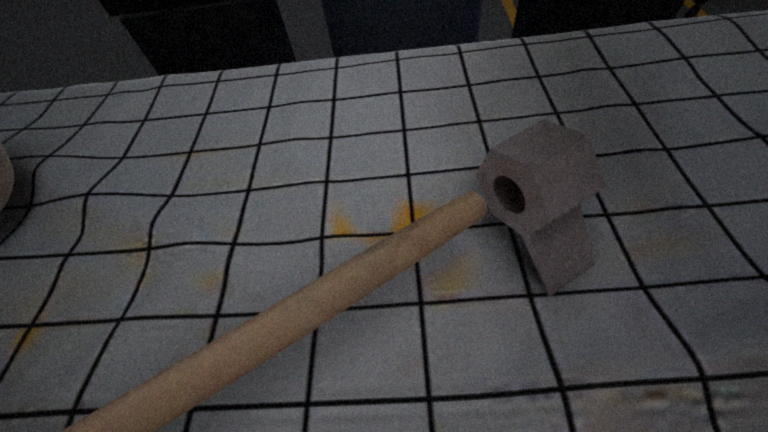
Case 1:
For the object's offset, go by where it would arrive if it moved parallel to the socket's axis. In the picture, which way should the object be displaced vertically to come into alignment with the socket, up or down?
Down

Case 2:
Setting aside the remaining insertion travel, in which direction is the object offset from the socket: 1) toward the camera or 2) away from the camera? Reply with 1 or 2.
1

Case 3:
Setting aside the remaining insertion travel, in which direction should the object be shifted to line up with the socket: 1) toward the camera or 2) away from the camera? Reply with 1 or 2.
2
